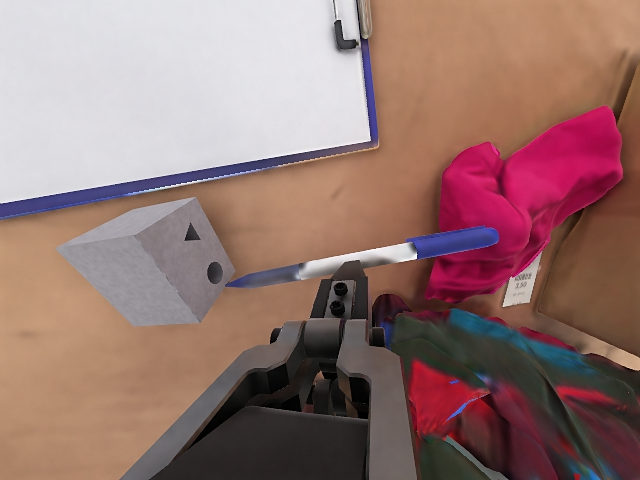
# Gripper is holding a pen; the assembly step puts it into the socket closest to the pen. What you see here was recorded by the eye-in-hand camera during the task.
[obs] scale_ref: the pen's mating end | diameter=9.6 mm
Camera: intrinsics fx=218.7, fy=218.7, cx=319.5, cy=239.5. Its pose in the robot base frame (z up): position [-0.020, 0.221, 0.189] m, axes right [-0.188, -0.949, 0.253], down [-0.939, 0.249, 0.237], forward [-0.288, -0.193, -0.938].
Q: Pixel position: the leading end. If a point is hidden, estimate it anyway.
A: (225, 285)

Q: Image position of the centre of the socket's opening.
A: (215, 272)

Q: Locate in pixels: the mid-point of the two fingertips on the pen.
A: (354, 263)

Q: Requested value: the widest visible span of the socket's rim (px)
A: 23 px

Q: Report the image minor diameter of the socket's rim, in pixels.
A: 15 px

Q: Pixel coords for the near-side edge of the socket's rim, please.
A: (207, 273)

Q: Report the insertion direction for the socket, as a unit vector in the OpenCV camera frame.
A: [-0.97, 0.13, 0.22]

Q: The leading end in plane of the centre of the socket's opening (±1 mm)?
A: No

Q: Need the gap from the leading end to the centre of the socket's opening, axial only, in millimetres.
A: 8.4 mm

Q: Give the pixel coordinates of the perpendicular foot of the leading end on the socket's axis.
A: (226, 271)

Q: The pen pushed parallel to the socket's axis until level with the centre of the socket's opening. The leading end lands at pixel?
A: (213, 286)

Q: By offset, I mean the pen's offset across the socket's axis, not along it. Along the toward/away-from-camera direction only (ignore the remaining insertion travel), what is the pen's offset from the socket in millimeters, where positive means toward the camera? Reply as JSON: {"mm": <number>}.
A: {"mm": 1.9}

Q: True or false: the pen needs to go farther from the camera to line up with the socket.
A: True

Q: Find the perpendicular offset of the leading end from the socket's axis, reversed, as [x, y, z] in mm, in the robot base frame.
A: [7.0, -2.2, -4.8]

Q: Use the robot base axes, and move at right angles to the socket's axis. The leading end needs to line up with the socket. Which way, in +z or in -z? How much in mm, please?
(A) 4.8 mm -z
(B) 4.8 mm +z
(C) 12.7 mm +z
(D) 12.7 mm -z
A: A

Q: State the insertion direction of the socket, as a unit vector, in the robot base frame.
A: [0.00, 0.91, -0.42]

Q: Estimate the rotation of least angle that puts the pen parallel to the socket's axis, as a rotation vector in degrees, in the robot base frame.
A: [-9, -1, -1]

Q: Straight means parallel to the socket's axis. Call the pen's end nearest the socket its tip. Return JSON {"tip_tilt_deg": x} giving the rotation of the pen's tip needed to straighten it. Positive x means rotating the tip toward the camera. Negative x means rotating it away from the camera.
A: {"tip_tilt_deg": -7}

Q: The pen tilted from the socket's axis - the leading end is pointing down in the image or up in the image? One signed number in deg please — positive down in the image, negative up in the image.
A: +5

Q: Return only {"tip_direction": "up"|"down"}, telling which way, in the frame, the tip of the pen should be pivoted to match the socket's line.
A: {"tip_direction": "up"}
